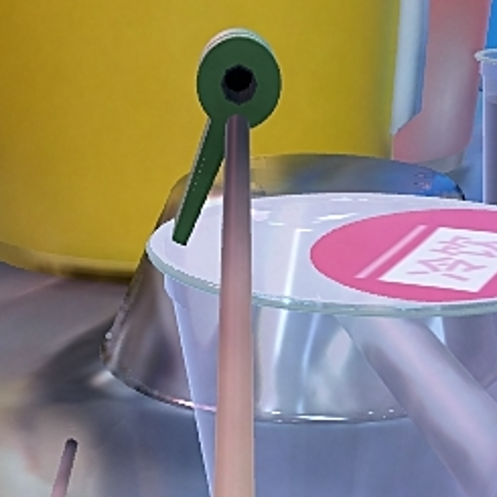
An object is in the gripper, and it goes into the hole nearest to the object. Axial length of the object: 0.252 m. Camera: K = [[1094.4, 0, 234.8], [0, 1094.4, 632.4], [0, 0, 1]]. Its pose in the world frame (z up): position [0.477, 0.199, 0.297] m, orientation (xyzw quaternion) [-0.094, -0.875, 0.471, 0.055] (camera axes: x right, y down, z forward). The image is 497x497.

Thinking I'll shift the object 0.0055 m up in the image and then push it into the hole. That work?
Not yet. Swing the object's rear end 20 degrees up in the image, pivoting on its leading end. Then make that move, and guide it straight in.

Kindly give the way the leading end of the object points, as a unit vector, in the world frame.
[-0.21, -0.92, 0.33]

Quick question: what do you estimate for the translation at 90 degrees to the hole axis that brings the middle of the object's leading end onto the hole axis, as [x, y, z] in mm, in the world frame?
[-0.4, 0.1, 5.5]

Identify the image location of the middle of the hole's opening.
(238, 84)

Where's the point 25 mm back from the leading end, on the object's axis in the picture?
(236, 197)

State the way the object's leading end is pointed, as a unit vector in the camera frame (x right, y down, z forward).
[0.01, -0.80, 0.60]

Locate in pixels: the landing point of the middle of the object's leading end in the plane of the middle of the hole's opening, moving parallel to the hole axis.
(236, 114)
